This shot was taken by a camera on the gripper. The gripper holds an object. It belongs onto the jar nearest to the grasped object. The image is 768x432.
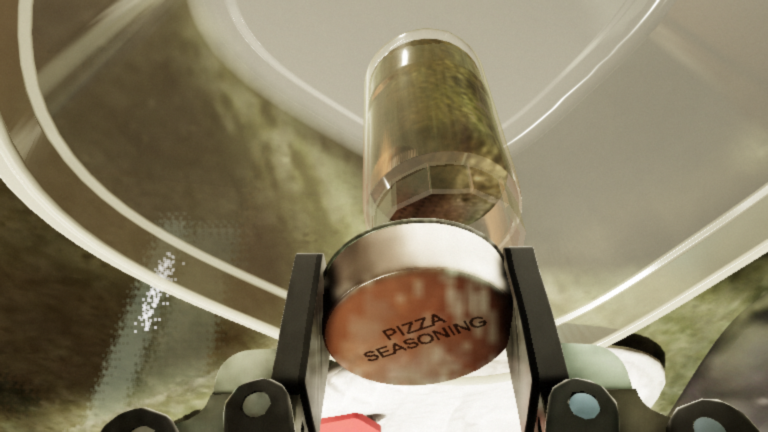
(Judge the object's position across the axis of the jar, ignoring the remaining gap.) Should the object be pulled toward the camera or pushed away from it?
pulled
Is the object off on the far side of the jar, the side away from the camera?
Yes
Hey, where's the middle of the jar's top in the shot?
[448, 248]
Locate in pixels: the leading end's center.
[414, 284]
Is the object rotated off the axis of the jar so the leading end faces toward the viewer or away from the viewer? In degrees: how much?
Toward, 1°
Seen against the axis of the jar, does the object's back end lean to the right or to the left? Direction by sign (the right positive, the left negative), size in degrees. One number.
1
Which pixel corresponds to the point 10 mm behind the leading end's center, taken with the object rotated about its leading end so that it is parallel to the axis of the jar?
[417, 317]
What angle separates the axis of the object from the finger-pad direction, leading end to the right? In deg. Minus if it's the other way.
-4
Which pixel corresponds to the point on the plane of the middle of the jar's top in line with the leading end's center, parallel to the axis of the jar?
[412, 264]
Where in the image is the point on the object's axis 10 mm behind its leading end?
[418, 317]
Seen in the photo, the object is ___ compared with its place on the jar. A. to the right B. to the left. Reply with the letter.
B
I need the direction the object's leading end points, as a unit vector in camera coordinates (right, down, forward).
[-0.04, -0.67, 0.74]
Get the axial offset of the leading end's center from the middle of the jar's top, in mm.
6.7 mm
